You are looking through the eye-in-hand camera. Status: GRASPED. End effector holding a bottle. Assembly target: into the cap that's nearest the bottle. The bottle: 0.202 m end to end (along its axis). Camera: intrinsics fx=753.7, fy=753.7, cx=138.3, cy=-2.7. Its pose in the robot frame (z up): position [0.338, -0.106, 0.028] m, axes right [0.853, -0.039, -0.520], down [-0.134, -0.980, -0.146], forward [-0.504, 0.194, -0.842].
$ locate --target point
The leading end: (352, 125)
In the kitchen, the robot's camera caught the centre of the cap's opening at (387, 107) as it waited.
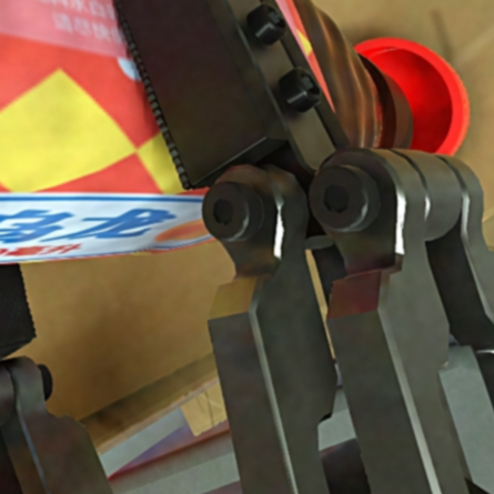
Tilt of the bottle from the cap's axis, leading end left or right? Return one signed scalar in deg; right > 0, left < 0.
12
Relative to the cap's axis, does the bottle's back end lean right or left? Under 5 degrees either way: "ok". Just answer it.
left
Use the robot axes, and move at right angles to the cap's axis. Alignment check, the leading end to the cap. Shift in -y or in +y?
+y
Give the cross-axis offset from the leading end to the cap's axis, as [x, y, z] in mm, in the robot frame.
[6.5, 4.8, 0.0]
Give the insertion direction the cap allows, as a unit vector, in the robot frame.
[0.00, 0.00, -1.00]
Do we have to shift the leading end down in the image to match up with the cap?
no
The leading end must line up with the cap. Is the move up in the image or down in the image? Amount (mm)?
up, 5 mm
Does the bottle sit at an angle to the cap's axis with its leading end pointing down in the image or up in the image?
down
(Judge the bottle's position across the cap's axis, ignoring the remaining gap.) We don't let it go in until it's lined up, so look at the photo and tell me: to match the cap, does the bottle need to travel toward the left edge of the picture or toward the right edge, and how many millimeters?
Toward the right edge, 6 mm
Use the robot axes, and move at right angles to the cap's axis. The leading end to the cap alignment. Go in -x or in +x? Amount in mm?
+x, 6 mm
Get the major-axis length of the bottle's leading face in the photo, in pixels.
126 px
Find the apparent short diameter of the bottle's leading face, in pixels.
114 px
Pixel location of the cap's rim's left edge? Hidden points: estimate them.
(327, 108)
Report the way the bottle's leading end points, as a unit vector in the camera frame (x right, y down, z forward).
[0.69, 0.20, 0.70]
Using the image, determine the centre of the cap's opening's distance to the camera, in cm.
22.6 cm
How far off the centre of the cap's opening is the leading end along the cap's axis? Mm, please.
Can't tell exactly from nearly end-on: roughly 8 to 32 mm. A side view would help.
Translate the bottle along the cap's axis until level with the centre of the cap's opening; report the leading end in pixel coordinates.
(366, 125)
